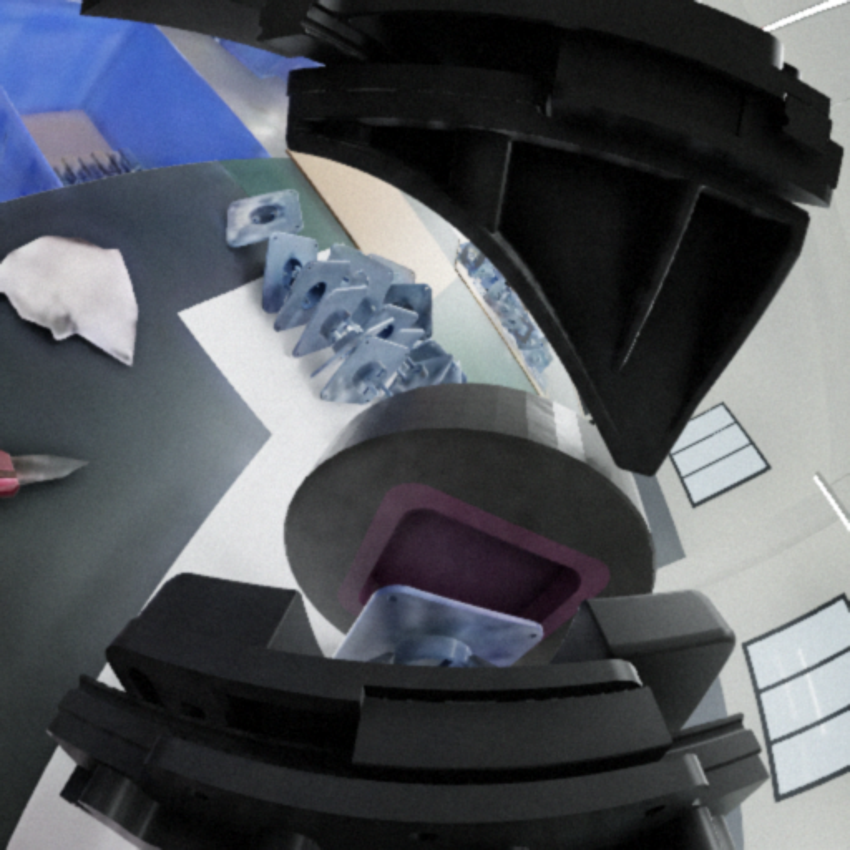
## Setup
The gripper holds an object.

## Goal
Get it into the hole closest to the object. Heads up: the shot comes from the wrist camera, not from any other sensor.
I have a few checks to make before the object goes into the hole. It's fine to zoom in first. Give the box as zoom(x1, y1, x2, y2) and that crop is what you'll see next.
zoom(330, 450, 730, 850)
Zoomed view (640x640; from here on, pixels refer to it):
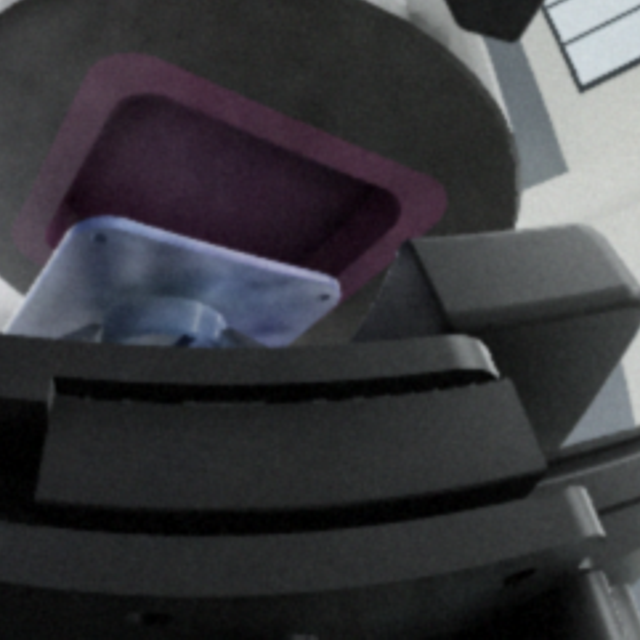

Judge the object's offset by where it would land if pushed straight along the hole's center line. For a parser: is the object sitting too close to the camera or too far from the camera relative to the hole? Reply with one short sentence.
It is too far from the camera.

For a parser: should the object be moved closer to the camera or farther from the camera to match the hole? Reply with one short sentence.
It should be moved closer to the camera.

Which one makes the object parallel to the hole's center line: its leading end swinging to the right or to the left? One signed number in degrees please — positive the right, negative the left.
10

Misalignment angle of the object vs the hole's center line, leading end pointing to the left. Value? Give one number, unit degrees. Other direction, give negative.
10

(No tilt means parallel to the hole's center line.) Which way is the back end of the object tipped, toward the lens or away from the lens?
Toward the lens

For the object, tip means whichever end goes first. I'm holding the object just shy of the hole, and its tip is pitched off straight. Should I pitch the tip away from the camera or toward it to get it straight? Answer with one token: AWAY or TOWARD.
TOWARD

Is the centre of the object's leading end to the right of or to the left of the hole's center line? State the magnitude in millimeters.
7 mm left

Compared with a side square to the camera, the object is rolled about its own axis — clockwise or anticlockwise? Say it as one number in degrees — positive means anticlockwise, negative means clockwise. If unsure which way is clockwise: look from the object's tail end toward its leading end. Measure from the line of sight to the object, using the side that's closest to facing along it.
-25

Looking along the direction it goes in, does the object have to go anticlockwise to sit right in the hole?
Yes

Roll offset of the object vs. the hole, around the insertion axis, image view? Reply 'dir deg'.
cw 2
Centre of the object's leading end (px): [163, 319]
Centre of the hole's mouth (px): [210, 234]
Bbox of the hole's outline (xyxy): [36, 78, 419, 335]
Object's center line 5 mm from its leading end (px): [162, 336]
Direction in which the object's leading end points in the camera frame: [0.03, -0.48, 0.88]
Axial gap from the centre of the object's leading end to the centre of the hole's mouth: 14 mm
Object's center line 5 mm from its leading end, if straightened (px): [159, 336]
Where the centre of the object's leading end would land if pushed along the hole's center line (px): [173, 274]
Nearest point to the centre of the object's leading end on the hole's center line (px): [201, 282]
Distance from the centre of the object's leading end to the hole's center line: 21 mm
